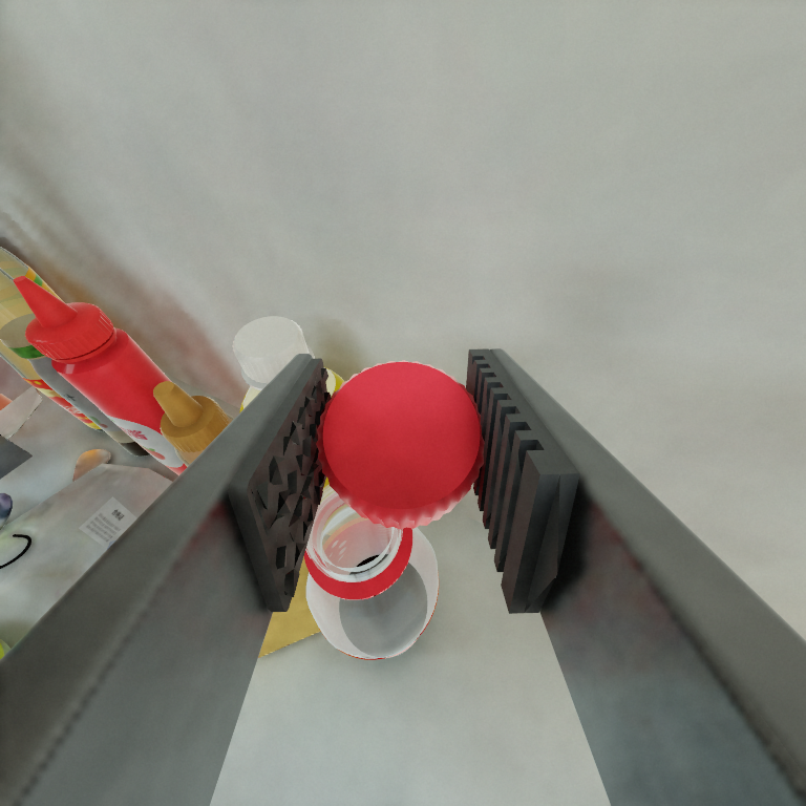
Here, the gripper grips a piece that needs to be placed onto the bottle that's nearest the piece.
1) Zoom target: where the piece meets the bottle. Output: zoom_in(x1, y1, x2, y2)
zoom_in(210, 320, 520, 630)
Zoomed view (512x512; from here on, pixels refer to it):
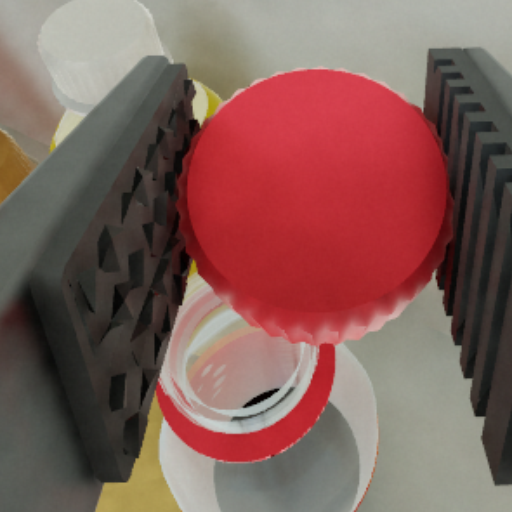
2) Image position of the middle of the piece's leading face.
(318, 223)
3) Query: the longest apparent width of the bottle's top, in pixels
170 px
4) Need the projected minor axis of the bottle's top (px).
152 px
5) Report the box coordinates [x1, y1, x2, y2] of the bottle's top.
[154, 258, 315, 421]
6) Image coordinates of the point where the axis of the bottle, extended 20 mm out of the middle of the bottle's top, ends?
(216, 282)
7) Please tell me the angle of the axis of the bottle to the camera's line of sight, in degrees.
19.4 degrees
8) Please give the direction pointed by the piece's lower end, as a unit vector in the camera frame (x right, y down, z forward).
[0.01, 0.44, 0.90]
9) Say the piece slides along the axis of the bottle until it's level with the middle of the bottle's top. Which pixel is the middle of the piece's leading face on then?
(319, 290)
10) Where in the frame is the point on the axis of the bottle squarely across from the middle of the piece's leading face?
(212, 273)
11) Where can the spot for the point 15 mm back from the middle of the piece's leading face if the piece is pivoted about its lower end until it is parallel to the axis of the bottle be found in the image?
(318, 158)
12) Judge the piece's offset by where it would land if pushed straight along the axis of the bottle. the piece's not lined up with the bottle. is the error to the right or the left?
to the right
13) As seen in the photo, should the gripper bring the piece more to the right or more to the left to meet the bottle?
It should bring it more to the left.
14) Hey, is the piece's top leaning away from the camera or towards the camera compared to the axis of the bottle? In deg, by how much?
Towards, 11.1 degrees
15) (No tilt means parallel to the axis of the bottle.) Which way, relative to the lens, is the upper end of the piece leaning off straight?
Toward the lens
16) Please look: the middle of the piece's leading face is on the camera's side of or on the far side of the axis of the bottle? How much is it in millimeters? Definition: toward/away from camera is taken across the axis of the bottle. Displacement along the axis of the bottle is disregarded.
Far side, 3.9 mm
